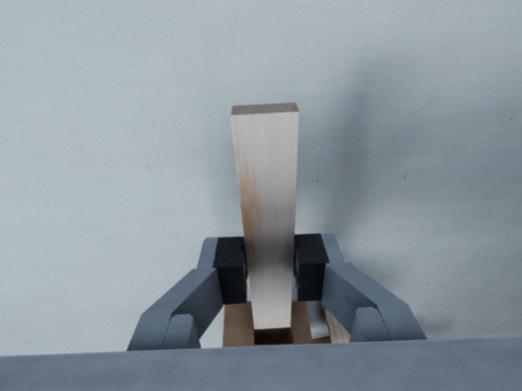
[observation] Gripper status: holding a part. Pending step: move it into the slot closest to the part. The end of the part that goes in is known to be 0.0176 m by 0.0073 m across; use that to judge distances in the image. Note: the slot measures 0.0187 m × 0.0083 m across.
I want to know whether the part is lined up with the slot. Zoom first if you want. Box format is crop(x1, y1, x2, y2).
crop(230, 250, 350, 370)
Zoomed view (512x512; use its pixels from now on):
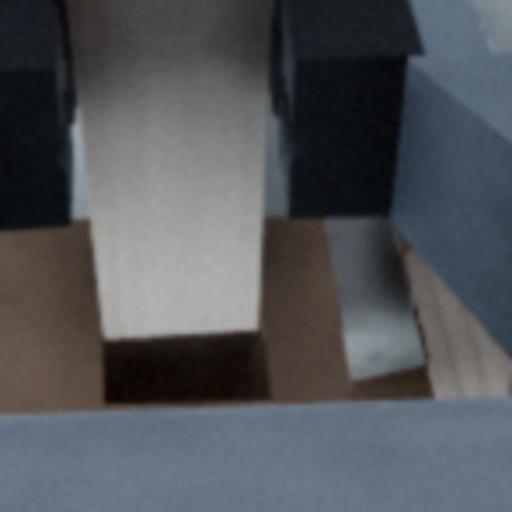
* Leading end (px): (179, 304)
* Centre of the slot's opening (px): (185, 362)
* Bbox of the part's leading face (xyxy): [102, 270, 258, 339]
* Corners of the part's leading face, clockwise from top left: (102, 279), (251, 270), (258, 331), (103, 339)
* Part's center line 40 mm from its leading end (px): (172, 82)
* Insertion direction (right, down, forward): [-0.07, 0.70, 0.71]
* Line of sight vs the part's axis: 29°
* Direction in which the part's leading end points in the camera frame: [0.04, 0.80, 0.60]
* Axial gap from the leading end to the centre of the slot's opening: 1.6 mm
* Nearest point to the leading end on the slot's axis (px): (186, 357)
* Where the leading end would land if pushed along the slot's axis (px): (177, 309)
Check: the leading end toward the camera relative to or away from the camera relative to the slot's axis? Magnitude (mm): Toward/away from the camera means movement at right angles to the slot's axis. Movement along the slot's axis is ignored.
Away, 5.2 mm
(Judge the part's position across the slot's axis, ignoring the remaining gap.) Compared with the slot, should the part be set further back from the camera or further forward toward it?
Further forward
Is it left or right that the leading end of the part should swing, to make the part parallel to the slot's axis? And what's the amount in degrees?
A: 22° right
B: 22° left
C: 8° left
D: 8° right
C
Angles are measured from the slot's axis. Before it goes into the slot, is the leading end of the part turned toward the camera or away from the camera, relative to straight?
toward
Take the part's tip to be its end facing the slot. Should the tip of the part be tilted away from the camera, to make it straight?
Yes
